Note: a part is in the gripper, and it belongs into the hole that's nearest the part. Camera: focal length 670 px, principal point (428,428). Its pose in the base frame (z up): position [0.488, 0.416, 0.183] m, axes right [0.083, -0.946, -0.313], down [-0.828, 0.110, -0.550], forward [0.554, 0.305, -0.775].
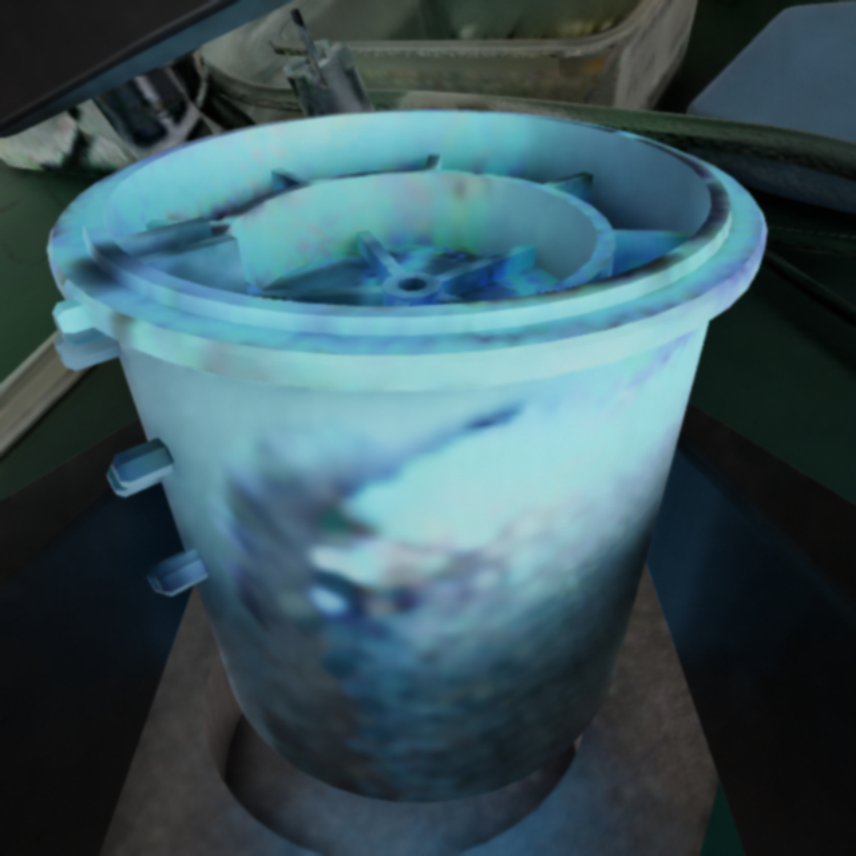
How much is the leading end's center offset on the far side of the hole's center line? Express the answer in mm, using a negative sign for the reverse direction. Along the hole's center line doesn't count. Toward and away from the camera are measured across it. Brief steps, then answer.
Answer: Leading end at (422,602), hole at (397,665)
Gap along the axis ≈ 16.9 mm
Pushed straight in, it lands at (424,688)
Its miss has a component of 24.4 px nearer to the camera
Scale that way ≈ 5.59 px/mm
Offset = 24.4 / 5.59 = 4.4 mm
=> -4.4
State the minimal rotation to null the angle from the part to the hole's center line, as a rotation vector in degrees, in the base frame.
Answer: [-1, 7, 2]
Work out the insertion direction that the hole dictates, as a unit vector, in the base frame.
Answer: [-0.44, 0.23, -0.87]
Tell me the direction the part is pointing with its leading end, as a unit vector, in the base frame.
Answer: [-0.33, 0.26, -0.91]
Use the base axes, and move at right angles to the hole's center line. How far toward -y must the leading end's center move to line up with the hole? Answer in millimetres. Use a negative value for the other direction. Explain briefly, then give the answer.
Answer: Move to the right ≈ -3.7 mm, along [0.14, -0.94, -0.32]
Move further from the camera ≈ 4.4 mm, along [0.89, 0.26, -0.38]
y: -3.7 × -0.94 + 4.4 × 0.26 = 4.6 mm
=> -4.6
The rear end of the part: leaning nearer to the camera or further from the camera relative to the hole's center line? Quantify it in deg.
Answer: nearer, 7°
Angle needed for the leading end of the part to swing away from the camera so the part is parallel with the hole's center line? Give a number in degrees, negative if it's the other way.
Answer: -7
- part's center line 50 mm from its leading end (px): (410,232)
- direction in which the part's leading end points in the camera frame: [0.02, 0.80, 0.60]
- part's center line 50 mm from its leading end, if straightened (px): (412,212)
